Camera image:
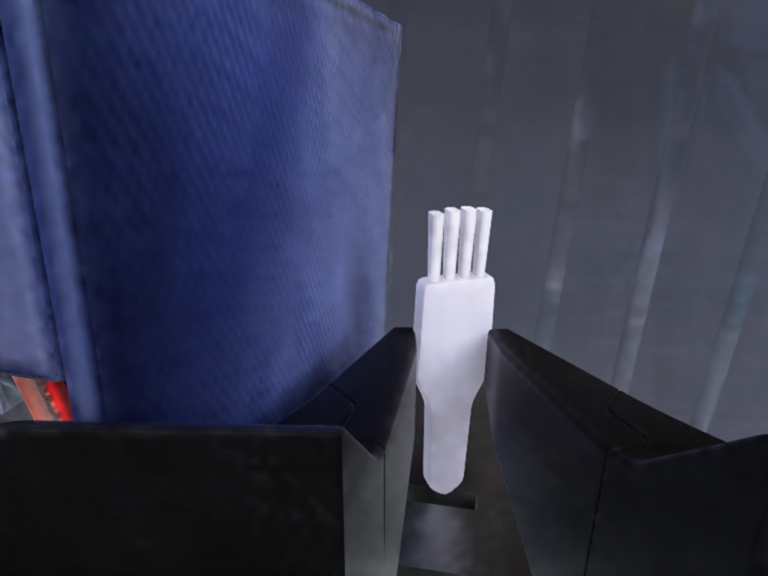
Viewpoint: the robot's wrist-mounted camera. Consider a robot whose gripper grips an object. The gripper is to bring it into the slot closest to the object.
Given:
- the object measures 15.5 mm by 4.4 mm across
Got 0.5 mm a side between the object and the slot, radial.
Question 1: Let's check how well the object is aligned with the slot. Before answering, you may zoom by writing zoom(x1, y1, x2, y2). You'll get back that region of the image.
zoom(220, 226, 570, 576)
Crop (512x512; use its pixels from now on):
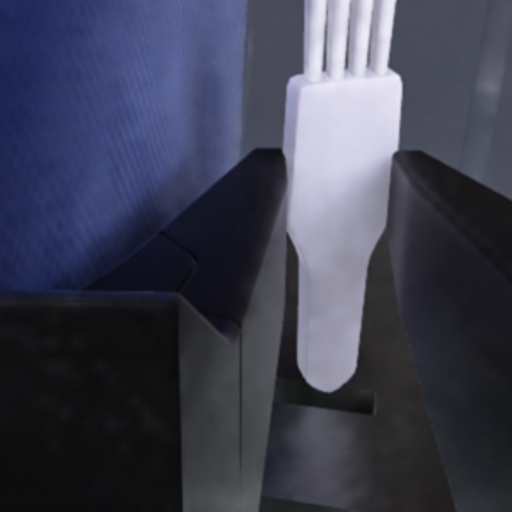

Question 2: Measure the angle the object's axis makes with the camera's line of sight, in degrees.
48°

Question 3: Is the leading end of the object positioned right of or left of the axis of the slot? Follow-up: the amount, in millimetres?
right, 0.5 mm

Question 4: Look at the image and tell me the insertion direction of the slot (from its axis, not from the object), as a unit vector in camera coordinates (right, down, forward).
[-0.03, 0.94, 0.35]

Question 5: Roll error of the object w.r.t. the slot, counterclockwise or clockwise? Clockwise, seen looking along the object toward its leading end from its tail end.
counterclockwise

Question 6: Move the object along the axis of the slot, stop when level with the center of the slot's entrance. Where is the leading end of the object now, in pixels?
(324, 396)

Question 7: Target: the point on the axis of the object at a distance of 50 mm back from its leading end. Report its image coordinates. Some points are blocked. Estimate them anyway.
(345, 70)

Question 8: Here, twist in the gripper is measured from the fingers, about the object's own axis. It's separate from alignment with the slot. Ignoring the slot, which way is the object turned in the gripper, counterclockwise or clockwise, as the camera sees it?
It's turned counterclockwise in the gripper.

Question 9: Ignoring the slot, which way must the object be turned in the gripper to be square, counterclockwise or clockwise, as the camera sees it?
It must be turned clockwise in the gripper.

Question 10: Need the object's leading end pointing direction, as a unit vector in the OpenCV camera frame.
[-0.01, 0.93, 0.38]

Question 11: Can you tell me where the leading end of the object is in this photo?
(325, 384)

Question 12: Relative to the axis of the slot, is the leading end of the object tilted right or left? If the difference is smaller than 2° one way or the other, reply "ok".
ok

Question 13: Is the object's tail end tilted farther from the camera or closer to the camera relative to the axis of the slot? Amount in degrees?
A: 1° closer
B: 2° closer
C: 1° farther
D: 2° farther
B

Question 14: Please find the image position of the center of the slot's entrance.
(320, 395)

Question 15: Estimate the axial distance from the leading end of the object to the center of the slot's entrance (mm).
2.2 mm

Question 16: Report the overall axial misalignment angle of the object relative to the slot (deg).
2°
